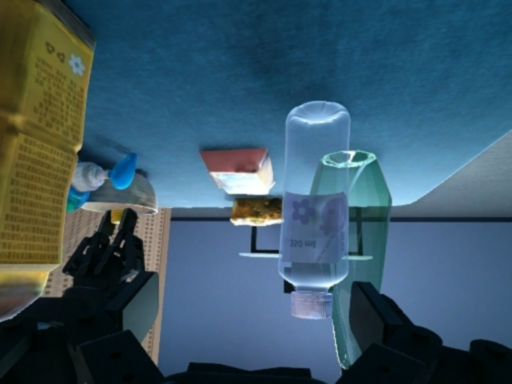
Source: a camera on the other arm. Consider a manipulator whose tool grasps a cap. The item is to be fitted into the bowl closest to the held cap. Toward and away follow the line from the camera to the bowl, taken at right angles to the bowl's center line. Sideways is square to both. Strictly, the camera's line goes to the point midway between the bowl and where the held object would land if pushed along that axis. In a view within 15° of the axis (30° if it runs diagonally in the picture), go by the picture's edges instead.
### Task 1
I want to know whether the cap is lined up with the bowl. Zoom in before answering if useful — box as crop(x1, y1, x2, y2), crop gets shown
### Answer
crop(40, 170, 200, 330)
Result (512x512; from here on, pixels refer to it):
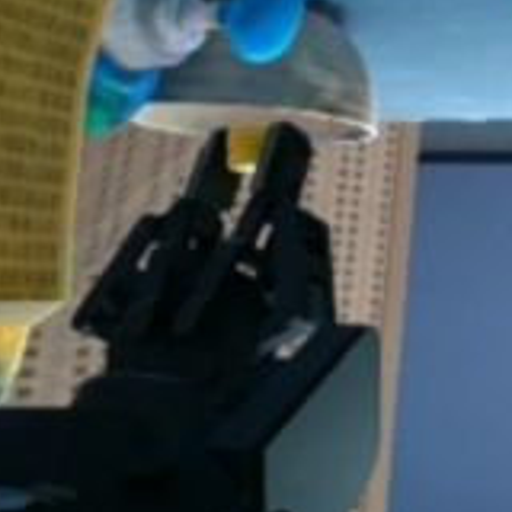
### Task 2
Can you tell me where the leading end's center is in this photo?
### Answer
(264, 131)
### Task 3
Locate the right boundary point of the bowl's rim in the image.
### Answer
(371, 136)
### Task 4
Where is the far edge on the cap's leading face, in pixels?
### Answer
(263, 136)
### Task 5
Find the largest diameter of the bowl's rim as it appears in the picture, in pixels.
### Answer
251 px
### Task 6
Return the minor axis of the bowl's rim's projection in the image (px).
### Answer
33 px
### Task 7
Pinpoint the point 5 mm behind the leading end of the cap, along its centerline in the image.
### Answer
(263, 141)
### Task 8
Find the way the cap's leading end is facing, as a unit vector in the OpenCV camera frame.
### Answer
[-0.04, -0.97, 0.24]
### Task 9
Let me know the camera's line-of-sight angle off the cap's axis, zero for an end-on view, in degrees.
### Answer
80°
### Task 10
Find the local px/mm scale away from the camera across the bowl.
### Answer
0.3
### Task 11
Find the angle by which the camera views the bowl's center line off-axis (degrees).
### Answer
82°
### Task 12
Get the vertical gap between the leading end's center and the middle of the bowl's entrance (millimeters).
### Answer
1.4 mm
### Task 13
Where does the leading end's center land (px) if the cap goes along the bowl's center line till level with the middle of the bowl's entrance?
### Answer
(264, 128)
